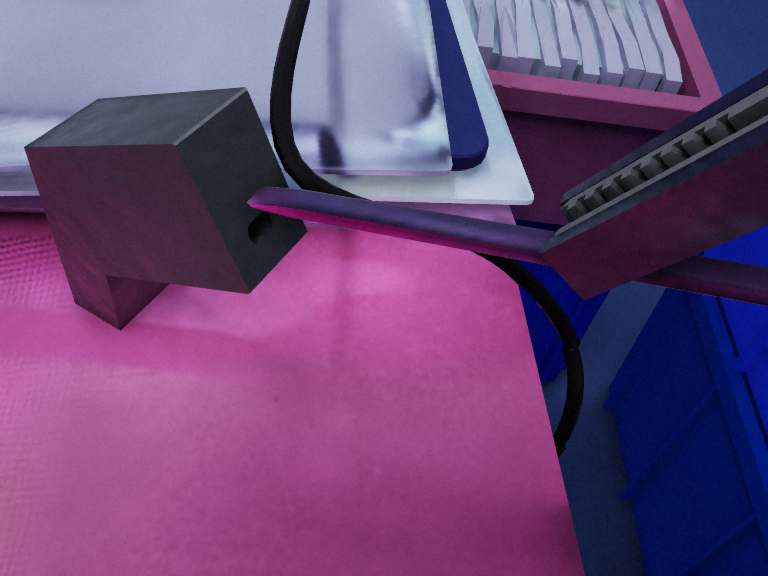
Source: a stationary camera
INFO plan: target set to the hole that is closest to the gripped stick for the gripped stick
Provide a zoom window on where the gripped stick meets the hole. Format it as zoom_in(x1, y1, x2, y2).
zoom_in(160, 120, 340, 300)
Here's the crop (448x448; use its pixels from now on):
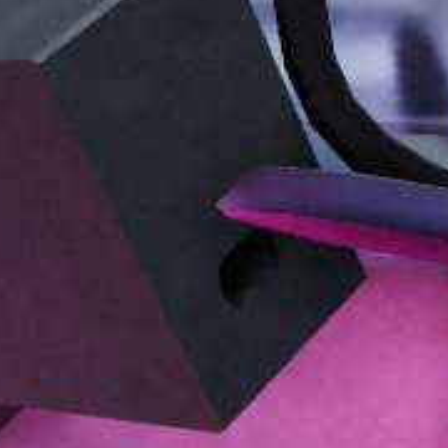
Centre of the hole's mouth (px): [249, 267]
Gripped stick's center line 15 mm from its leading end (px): [376, 213]
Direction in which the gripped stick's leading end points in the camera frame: [-0.90, -0.19, 0.39]
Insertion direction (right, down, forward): [-0.83, -0.09, 0.55]
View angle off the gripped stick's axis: 56°
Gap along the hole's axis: 2 mm
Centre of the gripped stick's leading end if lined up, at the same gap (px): [265, 268]
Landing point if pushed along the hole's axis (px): [218, 188]
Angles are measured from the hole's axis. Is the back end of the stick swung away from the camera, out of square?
Yes
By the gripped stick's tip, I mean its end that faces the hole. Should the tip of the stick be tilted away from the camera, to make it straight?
Yes
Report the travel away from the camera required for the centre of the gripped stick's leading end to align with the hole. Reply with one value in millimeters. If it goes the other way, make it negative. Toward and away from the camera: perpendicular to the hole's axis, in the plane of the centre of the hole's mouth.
4
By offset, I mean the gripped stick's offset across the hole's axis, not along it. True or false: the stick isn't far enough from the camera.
True
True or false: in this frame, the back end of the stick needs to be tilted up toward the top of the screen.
True
